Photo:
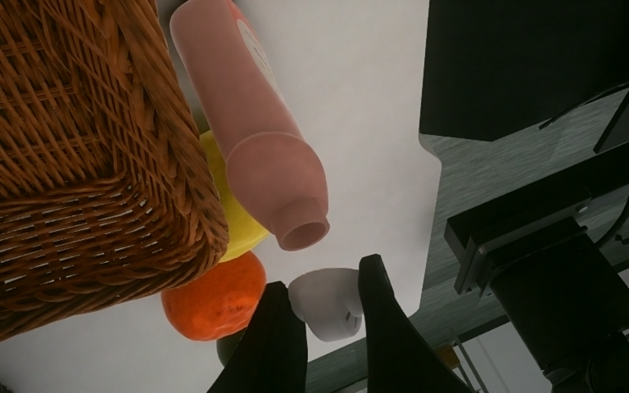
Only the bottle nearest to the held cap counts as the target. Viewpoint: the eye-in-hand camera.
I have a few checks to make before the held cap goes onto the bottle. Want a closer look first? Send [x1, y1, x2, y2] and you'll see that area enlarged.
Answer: [230, 170, 410, 350]
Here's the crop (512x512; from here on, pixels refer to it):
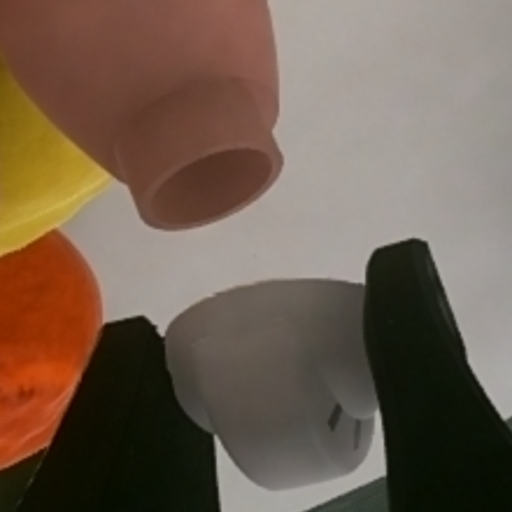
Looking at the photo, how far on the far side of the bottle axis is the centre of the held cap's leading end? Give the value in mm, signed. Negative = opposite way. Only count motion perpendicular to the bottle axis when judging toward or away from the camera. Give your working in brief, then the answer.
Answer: Leading end at (280, 321), bottle at (212, 187)
Gap along the axis ≈ 16.3 mm
Pushed straight on, it lands at (230, 209)
Its miss has a component of 28.4 px away from the camera
Scale that way ≈ 3.58 px/mm
Offset = 28.4 / 3.58 = 7.9 mm
Answer: 7.9
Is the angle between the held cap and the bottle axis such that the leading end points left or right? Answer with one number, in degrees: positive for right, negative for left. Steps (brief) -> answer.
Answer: Leading end at (280, 321)
10 mm back along its center line: (290, 401)
If it were straight, that would be at (312, 395)
The difference has a component of 23.1 px left
At about 8.52 px/mm, that's 23.1 / 8.52 = 2.7 mm
Its rear end leans asin(2.7 / 10) = 16° that way, so its leading end points right
Answer: 16
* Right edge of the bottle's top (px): (283, 155)
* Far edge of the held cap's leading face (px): (296, 361)
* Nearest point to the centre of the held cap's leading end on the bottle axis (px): (262, 302)
